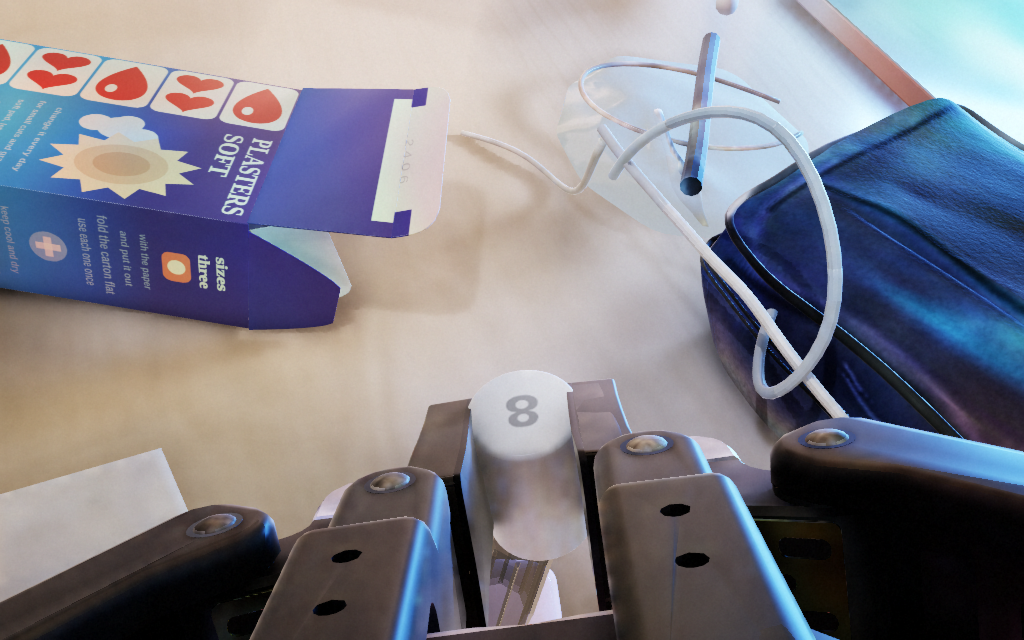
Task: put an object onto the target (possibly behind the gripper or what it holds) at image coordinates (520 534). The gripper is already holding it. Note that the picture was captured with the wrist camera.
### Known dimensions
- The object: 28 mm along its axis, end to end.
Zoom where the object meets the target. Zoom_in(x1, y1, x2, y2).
zoom_in(440, 390, 660, 610)
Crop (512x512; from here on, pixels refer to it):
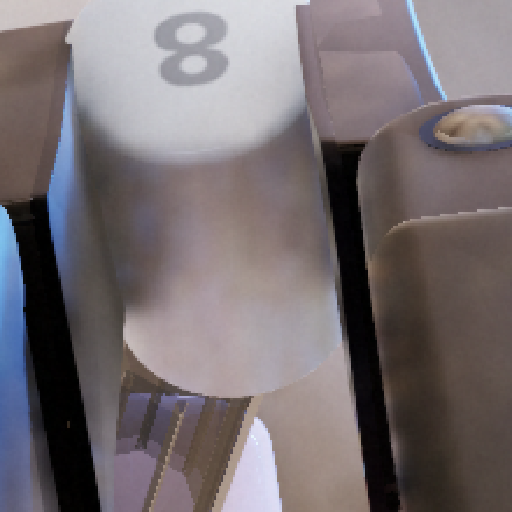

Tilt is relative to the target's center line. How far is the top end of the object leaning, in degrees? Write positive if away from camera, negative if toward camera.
-7.0°

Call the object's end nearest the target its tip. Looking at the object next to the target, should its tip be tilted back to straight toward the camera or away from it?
Its tip should be tilted back toward the camera.

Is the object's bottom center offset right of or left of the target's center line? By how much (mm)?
Right, 2 mm

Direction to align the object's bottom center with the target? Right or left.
Left

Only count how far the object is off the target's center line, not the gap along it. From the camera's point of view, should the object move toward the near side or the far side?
Toward the near side.

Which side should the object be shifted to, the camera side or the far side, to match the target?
The camera side, 1 mm.

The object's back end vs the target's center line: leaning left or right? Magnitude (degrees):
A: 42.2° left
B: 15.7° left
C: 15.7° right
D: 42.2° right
B

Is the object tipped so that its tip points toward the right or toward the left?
Its tip points toward the right.

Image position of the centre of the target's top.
(187, 337)

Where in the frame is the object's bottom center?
(236, 289)

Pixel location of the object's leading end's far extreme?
(263, 189)

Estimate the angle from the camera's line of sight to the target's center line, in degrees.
36.0°

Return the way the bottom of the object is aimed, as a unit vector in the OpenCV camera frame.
[0.13, 0.70, 0.71]

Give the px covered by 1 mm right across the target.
13.6

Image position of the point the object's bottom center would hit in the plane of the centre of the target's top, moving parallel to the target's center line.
(221, 338)

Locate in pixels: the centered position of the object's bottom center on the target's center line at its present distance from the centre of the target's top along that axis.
(201, 288)

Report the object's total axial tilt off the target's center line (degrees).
17.2°
